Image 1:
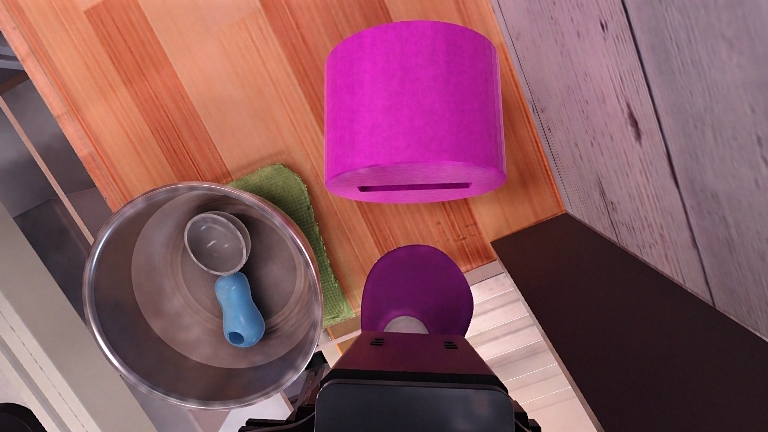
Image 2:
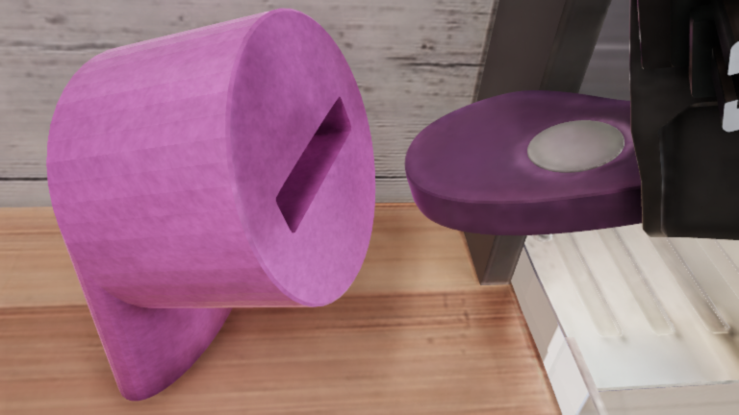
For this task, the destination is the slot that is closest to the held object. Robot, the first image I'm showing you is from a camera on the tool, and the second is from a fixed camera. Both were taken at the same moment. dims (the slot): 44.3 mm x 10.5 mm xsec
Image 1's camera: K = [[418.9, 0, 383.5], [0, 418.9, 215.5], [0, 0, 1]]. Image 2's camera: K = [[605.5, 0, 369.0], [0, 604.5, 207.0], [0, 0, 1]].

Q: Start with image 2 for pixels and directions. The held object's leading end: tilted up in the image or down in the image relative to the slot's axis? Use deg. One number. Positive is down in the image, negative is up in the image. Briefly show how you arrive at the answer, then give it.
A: Leading end at (411, 164)
30 mm back along its center line: (546, 152)
If it were straight, that would be at (546, 149)
The difference has a component of 3.3 px down in the image
At about 4.81 px/mm, that's 3.3 / 4.81 = 0.7 mm
Its back end leans asin(0.7 / 30) = 1° that way, so its leading end points up in the image
So: -1
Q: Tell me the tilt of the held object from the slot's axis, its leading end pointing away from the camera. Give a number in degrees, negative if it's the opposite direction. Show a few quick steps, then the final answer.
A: If it were straight, the held object would be seen about 71° from end-on
It's seen about 70° from end-on
Its back end leans 71 - 70 = 1° towards the camera, so its leading end points away from the camera
So: 1
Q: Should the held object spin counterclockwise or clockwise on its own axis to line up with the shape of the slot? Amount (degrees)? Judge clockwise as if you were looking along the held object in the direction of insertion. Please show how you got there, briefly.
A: Across its leading end, its midline runs from (406, 148) to (415, 179)
Matched to the slot, that would run from (406, 148) to (415, 179)
So it's rolled about 0°
So: 0 degrees
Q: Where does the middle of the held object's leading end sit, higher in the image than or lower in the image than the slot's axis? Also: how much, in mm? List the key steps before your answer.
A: Leading end at (411, 164), slot at (318, 158)
Gap along the axis ≈ 22.2 mm
Pushed straight in, it lands at (325, 173)
Its miss has a component of 15.6 px down in the image
Scale that way ≈ 4.16 px/mm
Offset = 15.6 / 4.16 = 3.8 mm
So: lower, 3.8 mm
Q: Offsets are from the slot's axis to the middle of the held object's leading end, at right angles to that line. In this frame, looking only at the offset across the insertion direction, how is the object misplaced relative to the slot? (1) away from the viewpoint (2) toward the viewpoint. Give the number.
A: 1
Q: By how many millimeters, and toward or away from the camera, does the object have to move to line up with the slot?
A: 2.6 mm toward the camera.
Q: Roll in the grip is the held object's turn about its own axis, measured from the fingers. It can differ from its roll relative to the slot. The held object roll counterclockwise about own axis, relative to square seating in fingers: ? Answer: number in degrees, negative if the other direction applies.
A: 0
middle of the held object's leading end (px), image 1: (416, 244)
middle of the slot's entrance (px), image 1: (414, 187)
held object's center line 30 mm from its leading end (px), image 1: (416, 322)
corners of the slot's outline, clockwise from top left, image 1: (356, 186), (473, 182), (469, 188), (360, 192)
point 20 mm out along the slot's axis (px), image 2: (396, 149)
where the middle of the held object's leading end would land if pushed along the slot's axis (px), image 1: (414, 189)
